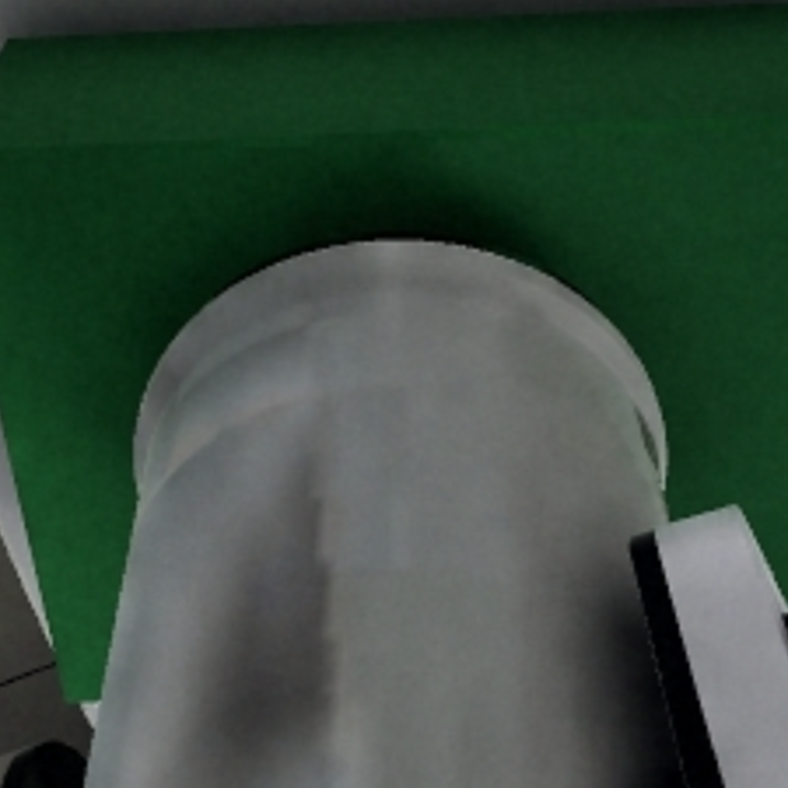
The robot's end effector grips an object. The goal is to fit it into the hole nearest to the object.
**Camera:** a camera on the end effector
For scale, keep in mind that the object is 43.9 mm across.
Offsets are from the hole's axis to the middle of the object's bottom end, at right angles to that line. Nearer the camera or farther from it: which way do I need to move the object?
Farther from it.
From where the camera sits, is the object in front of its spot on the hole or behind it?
in front
